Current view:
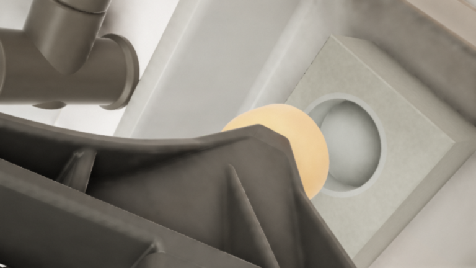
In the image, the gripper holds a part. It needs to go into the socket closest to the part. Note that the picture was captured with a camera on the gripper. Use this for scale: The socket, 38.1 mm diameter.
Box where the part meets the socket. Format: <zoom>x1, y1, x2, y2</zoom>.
<zoom>210, 30, 430, 250</zoom>
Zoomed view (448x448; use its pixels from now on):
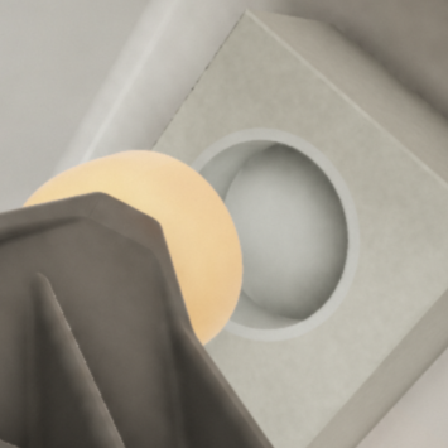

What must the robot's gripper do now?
Swing the part's rear end 11° up in the image and 4° away from the camera, pivoting on its leading end. Shift the part 0.7 mm up in the image and 0.6 mm towards the camera. Then slide it straight in.
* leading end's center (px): (147, 252)
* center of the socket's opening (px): (259, 235)
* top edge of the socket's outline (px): (247, 140)
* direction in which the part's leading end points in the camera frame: [0.56, -0.23, 0.80]
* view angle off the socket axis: 30°
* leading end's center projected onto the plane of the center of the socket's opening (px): (257, 239)
